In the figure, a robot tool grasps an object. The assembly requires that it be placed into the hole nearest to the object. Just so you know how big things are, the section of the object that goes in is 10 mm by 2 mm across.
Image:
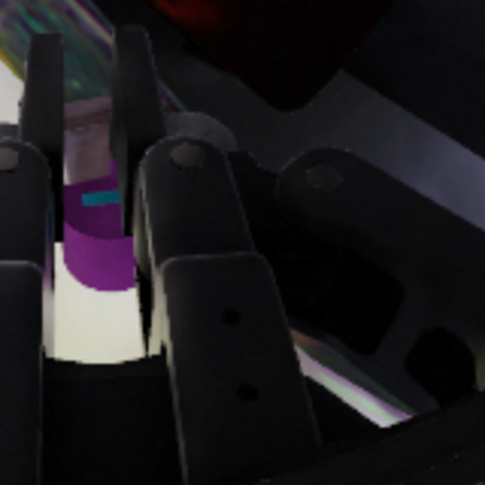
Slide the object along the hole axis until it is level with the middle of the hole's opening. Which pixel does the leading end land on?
(89, 200)
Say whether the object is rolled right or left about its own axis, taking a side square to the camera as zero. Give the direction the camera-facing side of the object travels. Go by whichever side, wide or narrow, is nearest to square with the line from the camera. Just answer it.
right
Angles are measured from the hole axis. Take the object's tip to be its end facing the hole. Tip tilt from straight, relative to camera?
11° toward the camera.
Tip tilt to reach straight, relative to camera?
11° away from the camera.
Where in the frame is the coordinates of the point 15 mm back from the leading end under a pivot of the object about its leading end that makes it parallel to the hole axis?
(84, 132)
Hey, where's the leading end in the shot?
(87, 178)
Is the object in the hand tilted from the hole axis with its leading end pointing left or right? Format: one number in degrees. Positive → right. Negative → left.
-1
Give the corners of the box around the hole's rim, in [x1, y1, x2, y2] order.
[85, 188, 135, 205]
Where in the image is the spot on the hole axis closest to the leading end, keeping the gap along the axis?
(109, 175)
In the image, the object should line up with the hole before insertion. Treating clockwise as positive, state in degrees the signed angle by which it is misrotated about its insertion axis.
-14°
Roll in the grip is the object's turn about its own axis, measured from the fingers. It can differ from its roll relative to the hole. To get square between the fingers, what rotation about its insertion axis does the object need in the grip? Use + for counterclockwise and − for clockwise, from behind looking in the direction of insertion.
-19°
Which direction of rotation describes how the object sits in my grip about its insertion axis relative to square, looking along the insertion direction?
Counterclockwise
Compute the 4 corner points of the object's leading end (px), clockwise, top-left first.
(64, 181), (107, 171), (110, 176), (67, 186)
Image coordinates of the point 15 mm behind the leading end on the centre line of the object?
(85, 123)
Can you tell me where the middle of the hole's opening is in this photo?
(110, 196)
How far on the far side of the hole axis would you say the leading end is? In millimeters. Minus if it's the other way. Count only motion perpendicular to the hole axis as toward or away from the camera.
-0.6
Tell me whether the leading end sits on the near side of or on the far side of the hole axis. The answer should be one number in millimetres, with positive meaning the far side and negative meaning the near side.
-0.6
